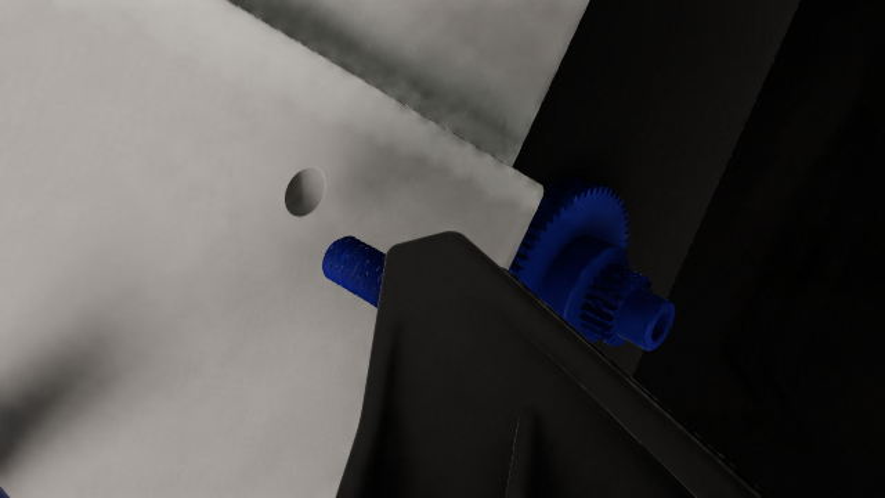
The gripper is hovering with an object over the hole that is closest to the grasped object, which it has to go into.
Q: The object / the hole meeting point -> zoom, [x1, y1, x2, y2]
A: [160, 80, 430, 350]
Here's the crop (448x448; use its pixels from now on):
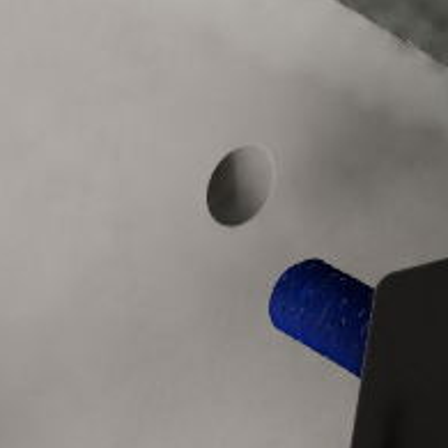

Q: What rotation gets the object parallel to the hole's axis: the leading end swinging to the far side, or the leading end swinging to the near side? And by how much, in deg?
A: Near side, 0.3°

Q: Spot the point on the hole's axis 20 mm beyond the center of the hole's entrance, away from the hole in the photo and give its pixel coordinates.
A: (369, 253)

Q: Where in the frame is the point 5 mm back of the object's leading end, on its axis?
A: (333, 313)

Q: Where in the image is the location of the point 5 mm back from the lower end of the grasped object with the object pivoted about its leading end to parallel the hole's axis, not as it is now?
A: (333, 313)

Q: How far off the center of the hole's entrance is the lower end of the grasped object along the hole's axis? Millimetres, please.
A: 17.5 mm

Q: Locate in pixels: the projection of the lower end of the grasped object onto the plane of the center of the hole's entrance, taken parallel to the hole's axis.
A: (189, 232)

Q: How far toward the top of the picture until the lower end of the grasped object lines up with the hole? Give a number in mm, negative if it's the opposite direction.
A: 6.9

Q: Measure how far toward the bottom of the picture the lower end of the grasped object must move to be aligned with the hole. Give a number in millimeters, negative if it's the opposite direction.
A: -6.9

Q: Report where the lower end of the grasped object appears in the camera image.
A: (299, 294)

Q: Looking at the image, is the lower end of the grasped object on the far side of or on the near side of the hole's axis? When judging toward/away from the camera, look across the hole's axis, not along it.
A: Near side

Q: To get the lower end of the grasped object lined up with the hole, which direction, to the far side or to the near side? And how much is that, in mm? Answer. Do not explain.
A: Far side, 3.5 mm

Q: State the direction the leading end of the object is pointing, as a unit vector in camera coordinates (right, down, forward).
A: [-0.72, -0.37, 0.58]
